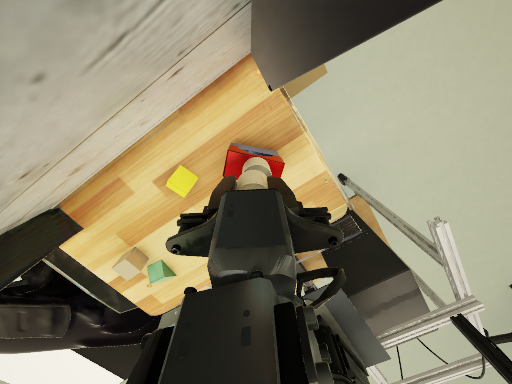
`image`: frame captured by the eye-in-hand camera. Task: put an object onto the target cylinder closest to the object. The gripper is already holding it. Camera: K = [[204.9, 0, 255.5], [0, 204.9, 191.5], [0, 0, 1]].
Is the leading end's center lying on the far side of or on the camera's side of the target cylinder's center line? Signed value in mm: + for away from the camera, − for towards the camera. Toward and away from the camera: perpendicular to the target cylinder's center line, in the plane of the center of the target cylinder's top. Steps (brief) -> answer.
Leading end at (253, 184), target cylinder at (257, 179)
Gap along the axis ≈ 6.8 mm
Pushed straight on, it lands at (253, 182)
Its miss has a component of 1.8 px away from the camera
Scale that way ≈ 1.04 px/mm
Offset = 1.8 / 1.04 = 1.7 mm
=> 1.7
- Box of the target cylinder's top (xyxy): [241, 164, 272, 194]
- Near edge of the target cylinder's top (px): (256, 164)
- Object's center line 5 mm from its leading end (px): (253, 187)
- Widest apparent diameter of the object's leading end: 32 px
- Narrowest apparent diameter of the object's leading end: 30 px
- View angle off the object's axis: 24 deg
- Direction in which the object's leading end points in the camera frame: [-0.02, -0.43, 0.90]
